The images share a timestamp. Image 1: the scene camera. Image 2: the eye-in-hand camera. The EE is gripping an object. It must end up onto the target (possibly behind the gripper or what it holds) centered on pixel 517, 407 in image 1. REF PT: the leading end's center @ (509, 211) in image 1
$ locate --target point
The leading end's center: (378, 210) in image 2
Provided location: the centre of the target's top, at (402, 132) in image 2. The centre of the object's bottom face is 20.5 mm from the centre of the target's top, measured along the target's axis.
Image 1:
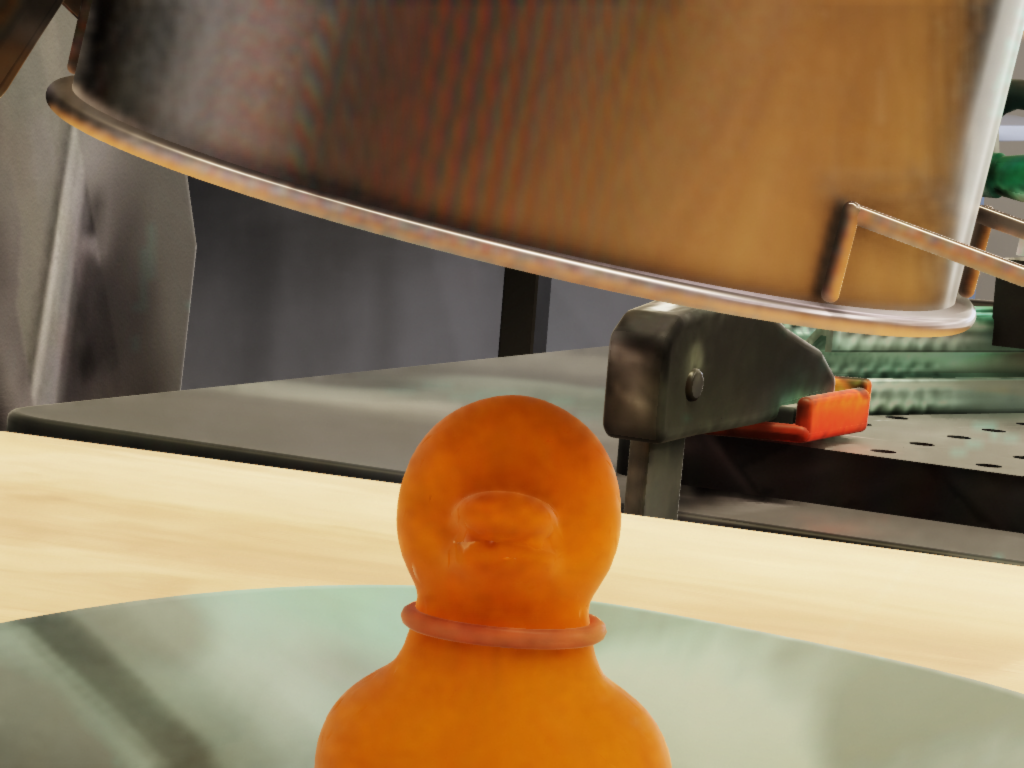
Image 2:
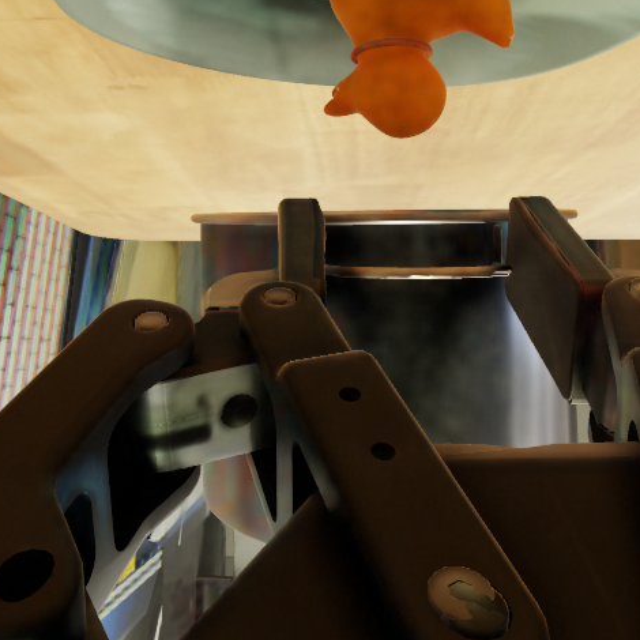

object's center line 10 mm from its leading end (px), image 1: (532, 115)
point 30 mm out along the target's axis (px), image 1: (539, 118)
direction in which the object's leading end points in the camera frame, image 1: [-0.23, 0.96, 0.15]
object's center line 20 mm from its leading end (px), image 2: (381, 290)
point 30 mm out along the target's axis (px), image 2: (407, 247)
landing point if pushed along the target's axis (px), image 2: (376, 133)
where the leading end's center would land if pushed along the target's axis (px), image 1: (493, 411)
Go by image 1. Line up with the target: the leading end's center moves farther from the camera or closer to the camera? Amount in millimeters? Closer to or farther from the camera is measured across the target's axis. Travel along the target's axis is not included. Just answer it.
6.6 mm farther
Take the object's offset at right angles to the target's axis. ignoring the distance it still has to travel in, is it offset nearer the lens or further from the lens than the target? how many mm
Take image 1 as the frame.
nearer the lens, 6.6 mm
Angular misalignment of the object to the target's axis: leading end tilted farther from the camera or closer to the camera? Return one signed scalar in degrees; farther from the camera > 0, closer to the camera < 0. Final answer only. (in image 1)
3.4
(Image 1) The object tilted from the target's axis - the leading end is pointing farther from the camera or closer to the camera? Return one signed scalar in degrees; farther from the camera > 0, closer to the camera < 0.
3.4
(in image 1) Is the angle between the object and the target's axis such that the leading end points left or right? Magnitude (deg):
9.0° left
